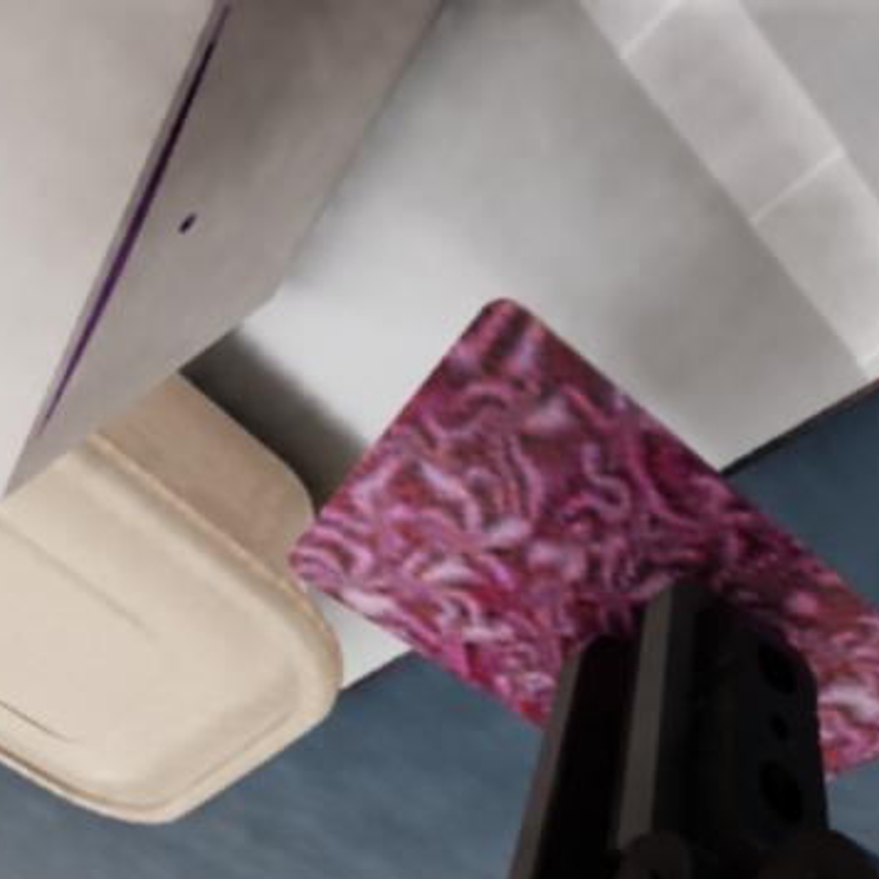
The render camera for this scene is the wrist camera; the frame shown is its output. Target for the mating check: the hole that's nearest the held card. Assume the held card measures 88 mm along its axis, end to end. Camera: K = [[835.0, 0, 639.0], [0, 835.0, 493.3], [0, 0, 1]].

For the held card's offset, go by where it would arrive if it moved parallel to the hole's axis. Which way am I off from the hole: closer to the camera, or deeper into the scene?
Deeper into the scene.

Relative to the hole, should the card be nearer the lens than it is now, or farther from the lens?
Nearer
